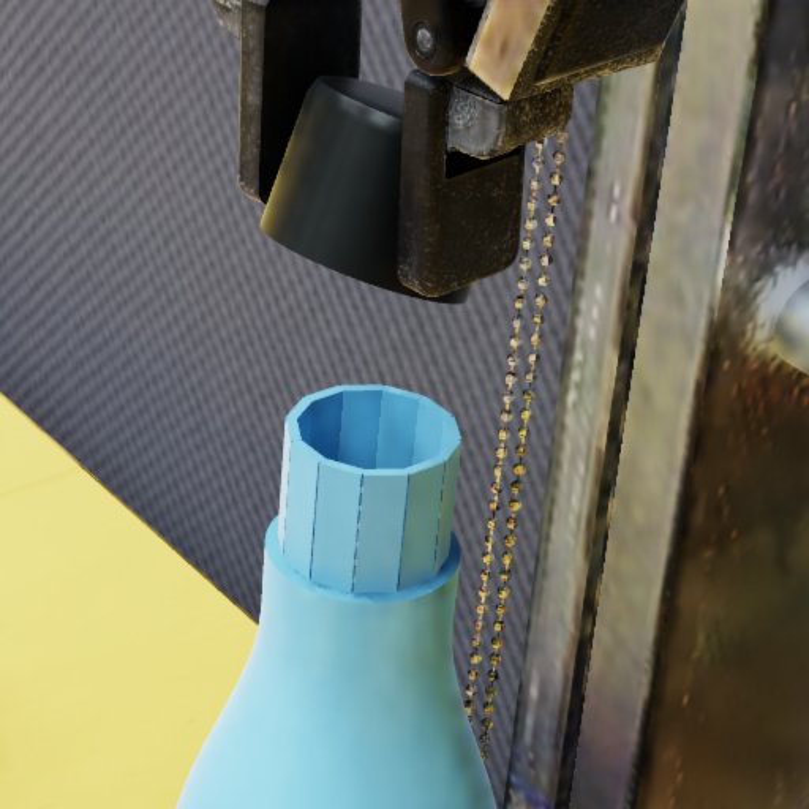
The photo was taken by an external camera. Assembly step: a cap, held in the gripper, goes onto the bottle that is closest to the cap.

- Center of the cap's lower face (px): [363, 262]
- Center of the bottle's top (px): [373, 428]
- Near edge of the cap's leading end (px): [370, 284]
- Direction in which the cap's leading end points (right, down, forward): [-0.34, 0.92, 0.21]
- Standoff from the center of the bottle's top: 38 mm
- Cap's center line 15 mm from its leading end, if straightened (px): [370, 182]
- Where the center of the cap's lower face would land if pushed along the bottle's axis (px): [347, 453]

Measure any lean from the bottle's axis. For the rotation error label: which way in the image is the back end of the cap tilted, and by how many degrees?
Right, 15°

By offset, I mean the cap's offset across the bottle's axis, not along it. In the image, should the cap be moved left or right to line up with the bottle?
Right

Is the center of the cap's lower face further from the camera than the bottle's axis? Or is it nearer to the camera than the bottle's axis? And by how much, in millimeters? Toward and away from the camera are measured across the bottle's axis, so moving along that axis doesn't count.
Nearer, 9 mm

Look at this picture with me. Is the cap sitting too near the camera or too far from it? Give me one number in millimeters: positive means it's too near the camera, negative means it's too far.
+9 mm

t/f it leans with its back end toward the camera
false

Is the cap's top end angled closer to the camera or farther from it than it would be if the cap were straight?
It's angled farther from the camera.
